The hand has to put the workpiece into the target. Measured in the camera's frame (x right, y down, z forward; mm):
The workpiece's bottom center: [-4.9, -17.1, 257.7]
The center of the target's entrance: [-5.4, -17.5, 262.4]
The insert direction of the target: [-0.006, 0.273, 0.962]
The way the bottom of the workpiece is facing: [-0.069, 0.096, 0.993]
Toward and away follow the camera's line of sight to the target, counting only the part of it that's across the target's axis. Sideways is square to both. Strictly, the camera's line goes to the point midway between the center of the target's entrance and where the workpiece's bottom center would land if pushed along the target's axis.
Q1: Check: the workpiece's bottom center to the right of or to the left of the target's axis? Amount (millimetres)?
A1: Right, 0.4 mm
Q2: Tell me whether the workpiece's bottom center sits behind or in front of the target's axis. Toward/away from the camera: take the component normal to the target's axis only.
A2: In front
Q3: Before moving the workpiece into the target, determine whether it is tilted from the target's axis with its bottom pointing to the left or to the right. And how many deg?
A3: Left, 3°
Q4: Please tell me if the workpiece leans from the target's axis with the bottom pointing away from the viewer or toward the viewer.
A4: Away
